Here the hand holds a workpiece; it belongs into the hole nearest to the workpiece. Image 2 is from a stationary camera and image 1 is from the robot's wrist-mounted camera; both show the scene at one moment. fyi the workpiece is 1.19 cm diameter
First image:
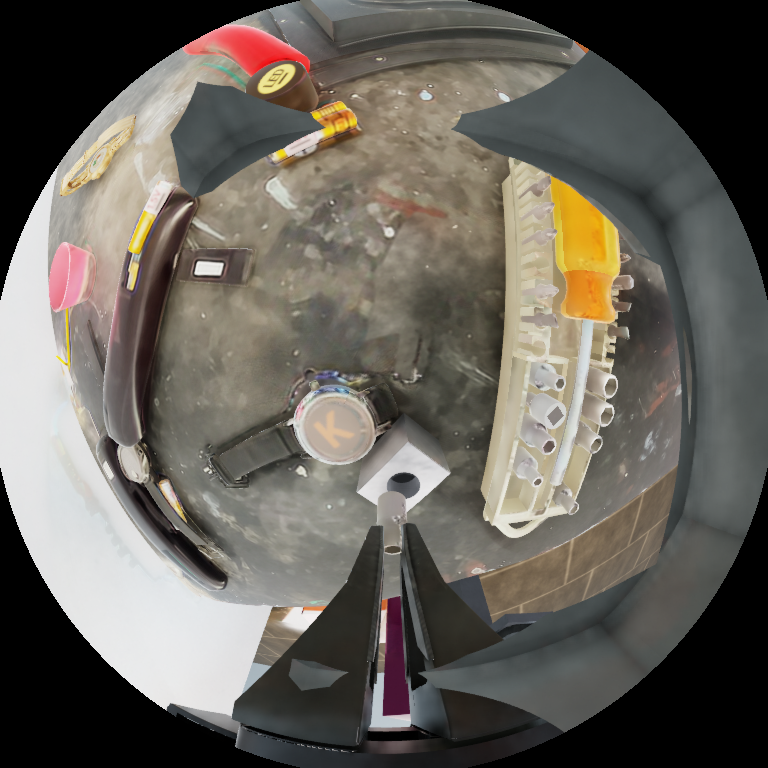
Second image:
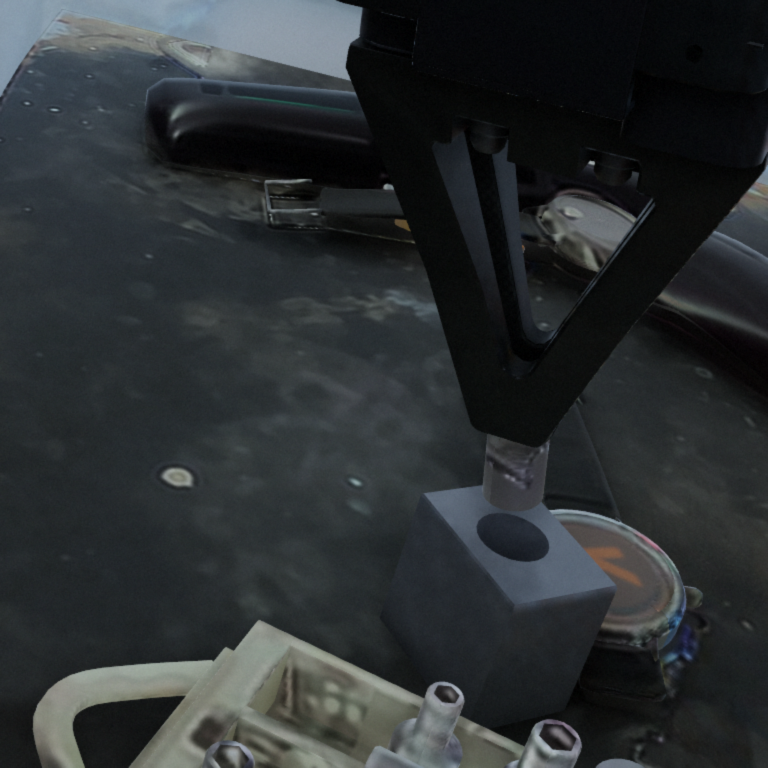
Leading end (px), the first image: (391, 499)
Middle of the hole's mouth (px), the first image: (403, 486)
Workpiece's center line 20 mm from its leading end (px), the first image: (392, 538)
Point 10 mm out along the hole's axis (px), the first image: (404, 500)
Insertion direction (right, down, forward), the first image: [0.02, -0.24, 0.97]
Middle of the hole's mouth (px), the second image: (512, 536)
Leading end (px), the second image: (512, 495)
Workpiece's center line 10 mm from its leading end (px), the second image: (516, 452)
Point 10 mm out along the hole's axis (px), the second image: (528, 496)
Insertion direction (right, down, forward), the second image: [-0.25, 0.82, 0.51]
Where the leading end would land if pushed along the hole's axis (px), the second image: (504, 517)
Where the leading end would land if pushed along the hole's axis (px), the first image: (391, 492)

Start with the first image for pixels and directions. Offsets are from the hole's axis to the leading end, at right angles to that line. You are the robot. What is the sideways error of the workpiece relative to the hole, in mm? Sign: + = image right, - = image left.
-5.3 mm

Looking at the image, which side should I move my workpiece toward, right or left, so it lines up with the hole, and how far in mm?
Right, 5.3 mm

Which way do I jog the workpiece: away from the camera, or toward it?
toward

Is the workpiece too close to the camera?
No.

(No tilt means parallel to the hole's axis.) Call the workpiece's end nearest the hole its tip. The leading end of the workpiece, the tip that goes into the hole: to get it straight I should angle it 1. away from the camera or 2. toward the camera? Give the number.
1

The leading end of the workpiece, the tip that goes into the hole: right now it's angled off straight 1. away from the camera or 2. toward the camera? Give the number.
2
